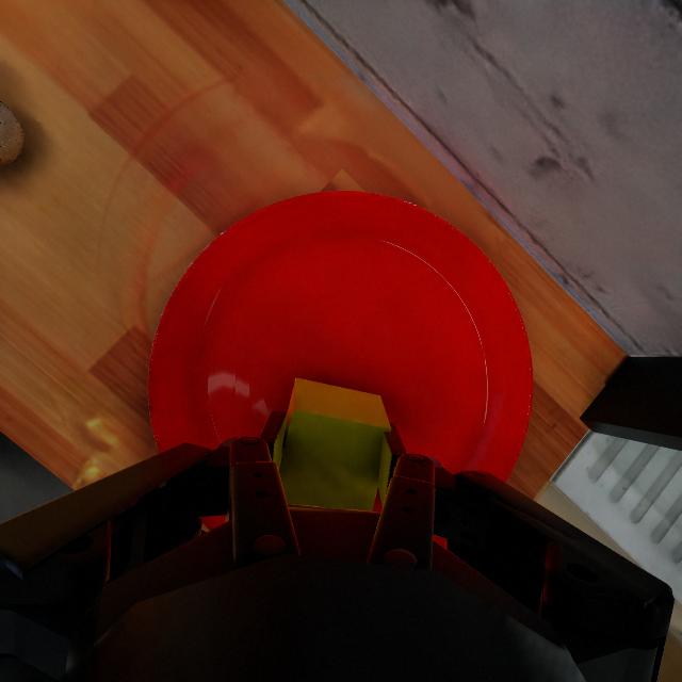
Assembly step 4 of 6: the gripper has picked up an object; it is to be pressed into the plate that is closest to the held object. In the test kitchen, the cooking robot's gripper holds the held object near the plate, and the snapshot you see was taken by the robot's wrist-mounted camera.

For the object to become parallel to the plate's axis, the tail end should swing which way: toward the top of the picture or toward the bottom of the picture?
up
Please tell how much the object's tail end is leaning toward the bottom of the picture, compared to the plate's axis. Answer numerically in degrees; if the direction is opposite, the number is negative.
2.7
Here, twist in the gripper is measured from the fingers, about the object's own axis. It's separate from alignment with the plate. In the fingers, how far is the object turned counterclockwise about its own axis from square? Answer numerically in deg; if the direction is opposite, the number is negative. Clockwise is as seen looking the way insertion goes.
-7.7
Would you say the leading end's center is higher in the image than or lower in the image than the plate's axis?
lower
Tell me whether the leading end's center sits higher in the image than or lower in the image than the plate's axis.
lower
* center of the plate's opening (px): (354, 383)
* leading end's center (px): (328, 428)
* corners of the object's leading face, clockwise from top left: (295, 377), (380, 395), (361, 478), (275, 463)
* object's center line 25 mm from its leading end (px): (336, 444)
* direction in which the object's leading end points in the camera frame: [-0.15, -0.03, 0.99]
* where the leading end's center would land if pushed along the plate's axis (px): (328, 427)
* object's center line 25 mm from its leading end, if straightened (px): (336, 441)
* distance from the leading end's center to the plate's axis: 23.9 mm
